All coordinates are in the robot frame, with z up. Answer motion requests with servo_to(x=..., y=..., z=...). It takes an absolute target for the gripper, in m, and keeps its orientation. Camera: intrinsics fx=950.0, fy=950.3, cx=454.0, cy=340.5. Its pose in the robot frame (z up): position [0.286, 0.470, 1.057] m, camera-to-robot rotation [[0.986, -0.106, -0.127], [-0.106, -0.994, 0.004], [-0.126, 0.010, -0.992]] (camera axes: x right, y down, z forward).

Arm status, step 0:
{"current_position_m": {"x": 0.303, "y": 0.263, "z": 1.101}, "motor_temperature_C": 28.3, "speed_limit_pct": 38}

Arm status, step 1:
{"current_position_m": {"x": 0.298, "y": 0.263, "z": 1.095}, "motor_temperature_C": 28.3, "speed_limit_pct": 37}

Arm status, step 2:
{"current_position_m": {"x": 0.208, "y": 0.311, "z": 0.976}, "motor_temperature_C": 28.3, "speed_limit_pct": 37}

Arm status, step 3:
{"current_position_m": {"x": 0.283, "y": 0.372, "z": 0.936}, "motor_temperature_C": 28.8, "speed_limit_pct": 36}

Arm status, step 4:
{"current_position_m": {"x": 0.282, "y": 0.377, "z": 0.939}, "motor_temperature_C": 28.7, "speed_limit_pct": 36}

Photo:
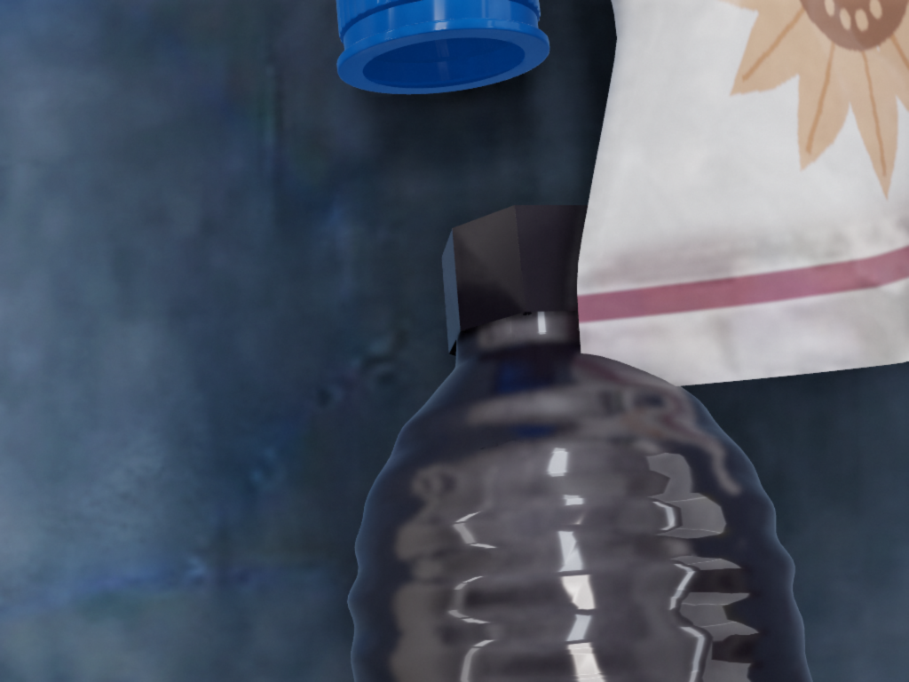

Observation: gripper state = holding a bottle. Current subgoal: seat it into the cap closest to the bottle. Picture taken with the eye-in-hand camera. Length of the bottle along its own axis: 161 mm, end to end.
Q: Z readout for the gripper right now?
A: 0.939

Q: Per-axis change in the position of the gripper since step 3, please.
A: {"x": -0.001, "y": 0.005, "z": 0.003}

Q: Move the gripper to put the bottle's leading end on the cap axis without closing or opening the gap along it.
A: servo_to(x=0.271, y=0.377, z=0.931)
